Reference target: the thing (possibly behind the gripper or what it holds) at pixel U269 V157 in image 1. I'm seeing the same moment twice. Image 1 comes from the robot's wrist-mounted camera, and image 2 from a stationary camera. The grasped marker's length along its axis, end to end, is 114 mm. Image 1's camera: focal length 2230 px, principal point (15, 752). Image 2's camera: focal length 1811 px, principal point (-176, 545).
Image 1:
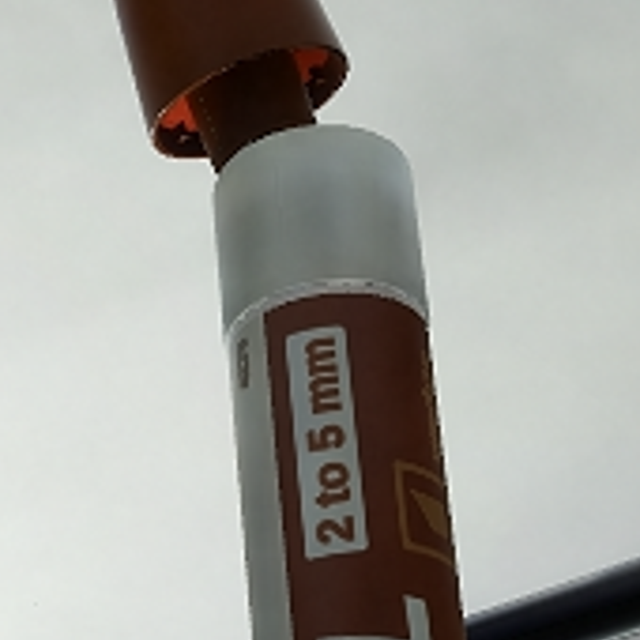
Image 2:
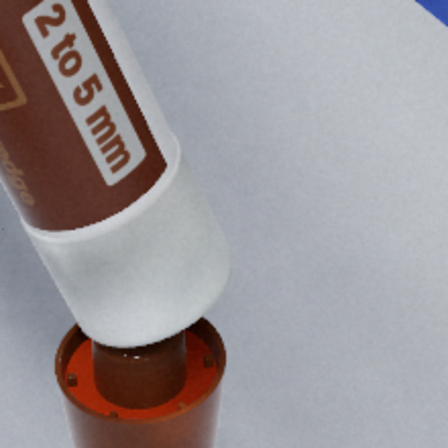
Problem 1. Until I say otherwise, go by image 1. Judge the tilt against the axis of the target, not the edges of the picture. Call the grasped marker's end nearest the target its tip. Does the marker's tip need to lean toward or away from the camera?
It needs to lean toward the camera.
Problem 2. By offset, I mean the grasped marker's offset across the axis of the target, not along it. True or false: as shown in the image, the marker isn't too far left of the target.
True
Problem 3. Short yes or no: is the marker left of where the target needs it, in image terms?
No
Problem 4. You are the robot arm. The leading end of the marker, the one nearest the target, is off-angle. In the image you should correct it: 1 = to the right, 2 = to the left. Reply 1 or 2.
2
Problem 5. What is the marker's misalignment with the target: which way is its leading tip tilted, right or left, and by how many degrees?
Right, 12 degrees
